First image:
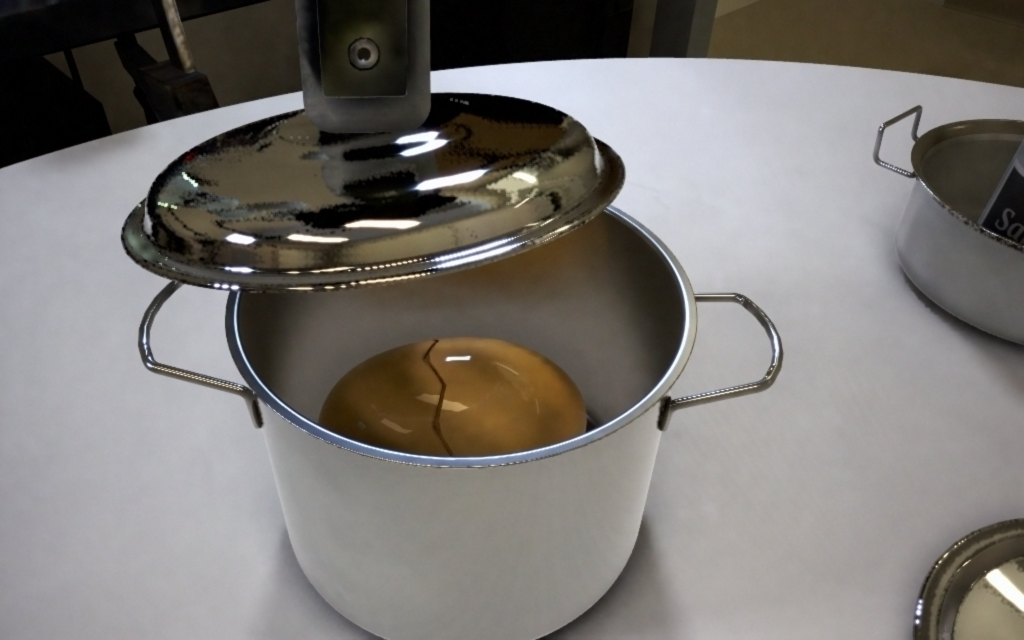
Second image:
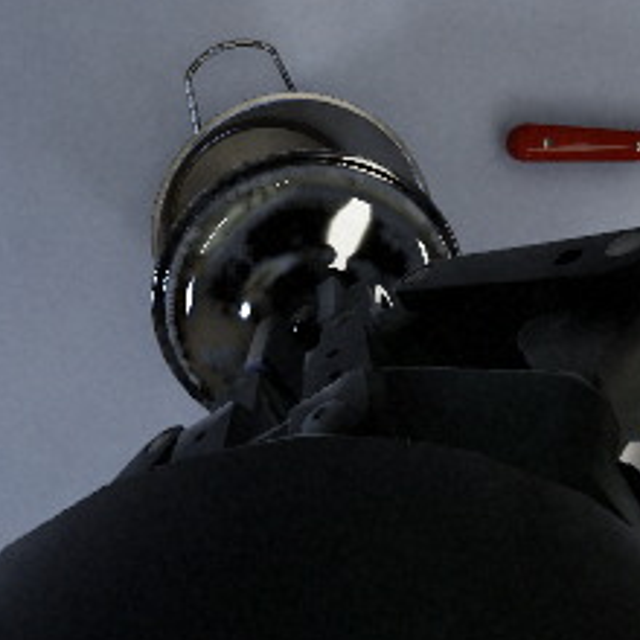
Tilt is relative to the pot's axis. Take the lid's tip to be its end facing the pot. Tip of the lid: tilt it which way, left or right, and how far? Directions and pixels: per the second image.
8° to the left

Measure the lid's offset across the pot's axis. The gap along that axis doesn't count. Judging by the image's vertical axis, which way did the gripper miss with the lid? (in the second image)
Down

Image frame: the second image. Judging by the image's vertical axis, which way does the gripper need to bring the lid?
Up

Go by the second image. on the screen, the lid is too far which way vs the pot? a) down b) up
a

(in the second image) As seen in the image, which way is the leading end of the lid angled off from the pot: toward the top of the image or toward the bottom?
top

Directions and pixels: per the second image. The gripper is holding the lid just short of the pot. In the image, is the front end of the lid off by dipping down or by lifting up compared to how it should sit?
up

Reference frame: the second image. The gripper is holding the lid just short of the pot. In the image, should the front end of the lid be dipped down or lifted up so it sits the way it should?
down
